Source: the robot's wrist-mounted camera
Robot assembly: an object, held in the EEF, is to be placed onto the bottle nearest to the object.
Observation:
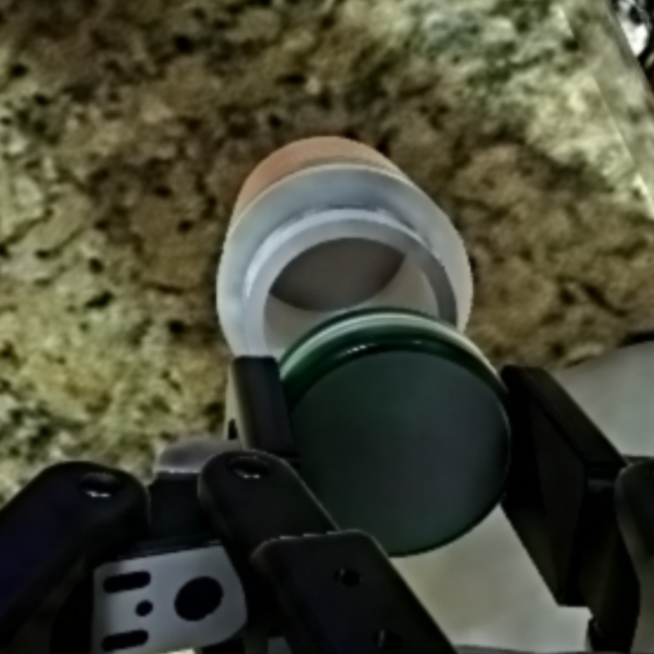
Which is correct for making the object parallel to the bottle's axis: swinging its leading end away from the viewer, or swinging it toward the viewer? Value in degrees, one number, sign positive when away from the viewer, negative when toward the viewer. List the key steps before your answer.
If it were straight, the object would be seen about 21° from end-on
It's seen about 28° from end-on
Its back end leans 28 - 21 = 7° away from the viewer, so its leading end points toward the viewer
Final answer: 7
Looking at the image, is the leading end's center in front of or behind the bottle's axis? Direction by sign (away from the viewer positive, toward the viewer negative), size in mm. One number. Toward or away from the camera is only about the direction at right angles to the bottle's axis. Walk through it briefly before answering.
Leading end at (377, 415), bottle at (349, 322)
Gap along the axis ≈ 13.5 mm
Pushed straight on, it lands at (370, 389)
Its miss has a component of 70.1 px away from the viewer
Scale that way ≈ 5.31 px/mm
Offset = 70.1 / 5.31 = 13.2 mm
Final answer: 13.2
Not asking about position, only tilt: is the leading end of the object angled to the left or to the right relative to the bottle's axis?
Left
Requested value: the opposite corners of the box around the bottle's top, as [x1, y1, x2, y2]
[244, 218, 458, 421]
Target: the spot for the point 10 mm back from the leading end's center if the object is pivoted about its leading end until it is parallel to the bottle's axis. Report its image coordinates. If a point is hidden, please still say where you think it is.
(383, 437)
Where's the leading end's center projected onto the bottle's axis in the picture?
(355, 343)
